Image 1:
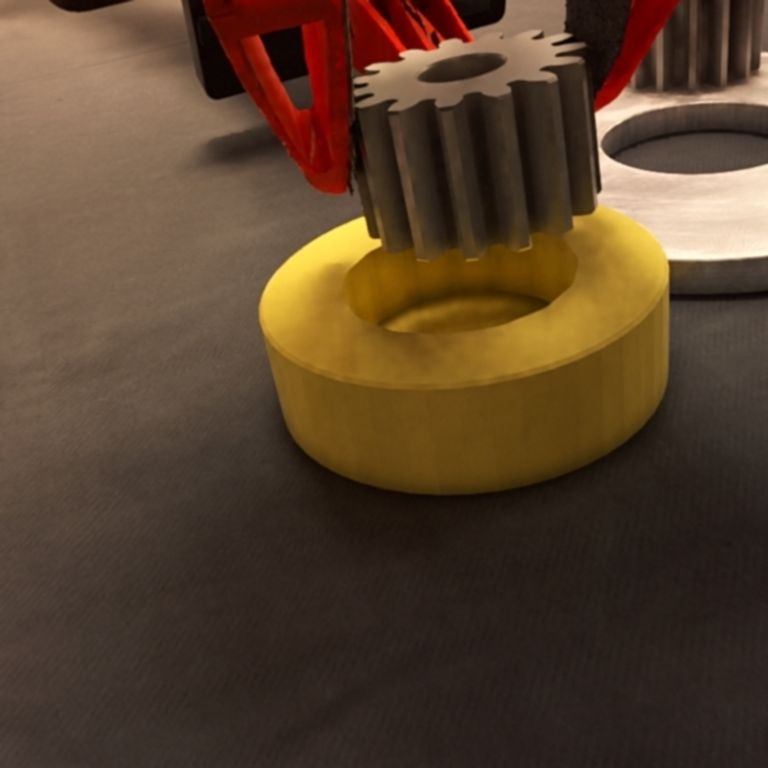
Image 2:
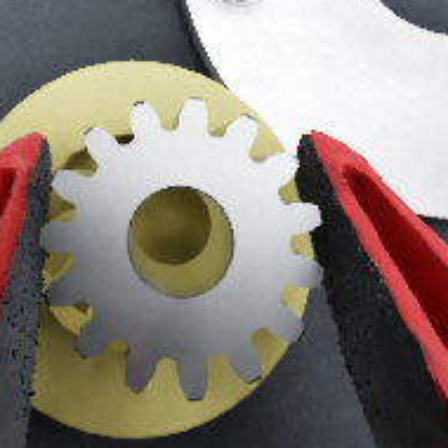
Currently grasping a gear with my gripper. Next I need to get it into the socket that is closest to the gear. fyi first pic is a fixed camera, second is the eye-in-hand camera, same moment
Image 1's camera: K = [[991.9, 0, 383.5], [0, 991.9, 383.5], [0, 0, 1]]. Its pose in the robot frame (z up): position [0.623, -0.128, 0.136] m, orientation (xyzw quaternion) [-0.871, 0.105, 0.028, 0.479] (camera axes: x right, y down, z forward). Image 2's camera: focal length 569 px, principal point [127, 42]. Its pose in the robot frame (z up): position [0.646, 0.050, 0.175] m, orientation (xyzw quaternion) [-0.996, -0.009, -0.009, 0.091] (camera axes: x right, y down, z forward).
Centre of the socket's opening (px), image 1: [457, 272]
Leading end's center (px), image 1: [482, 209]
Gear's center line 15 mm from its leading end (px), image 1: [470, 129]
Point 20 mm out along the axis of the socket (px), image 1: [445, 168]
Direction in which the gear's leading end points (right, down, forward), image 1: [0.20, 0.83, 0.52]
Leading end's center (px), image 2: [171, 223]
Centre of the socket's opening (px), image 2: [134, 239]
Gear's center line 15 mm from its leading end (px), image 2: [176, 232]
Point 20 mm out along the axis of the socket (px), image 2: [138, 258]
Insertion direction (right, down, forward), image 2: [-0.02, 0.18, 0.98]
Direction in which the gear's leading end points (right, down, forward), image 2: [0.02, 0.21, 0.98]
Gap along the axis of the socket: 9.2 mm
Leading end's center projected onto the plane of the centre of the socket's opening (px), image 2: [167, 217]
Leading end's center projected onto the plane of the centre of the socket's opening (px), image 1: [487, 255]

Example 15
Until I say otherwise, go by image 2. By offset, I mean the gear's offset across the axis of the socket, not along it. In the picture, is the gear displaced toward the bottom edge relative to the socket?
No

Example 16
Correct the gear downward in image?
Yes

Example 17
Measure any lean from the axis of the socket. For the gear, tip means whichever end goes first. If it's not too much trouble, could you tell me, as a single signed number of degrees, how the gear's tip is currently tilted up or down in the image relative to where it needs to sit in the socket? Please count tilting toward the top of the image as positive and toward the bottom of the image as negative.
-2°

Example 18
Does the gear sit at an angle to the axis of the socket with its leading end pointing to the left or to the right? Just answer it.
Right

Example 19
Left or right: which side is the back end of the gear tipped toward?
Left
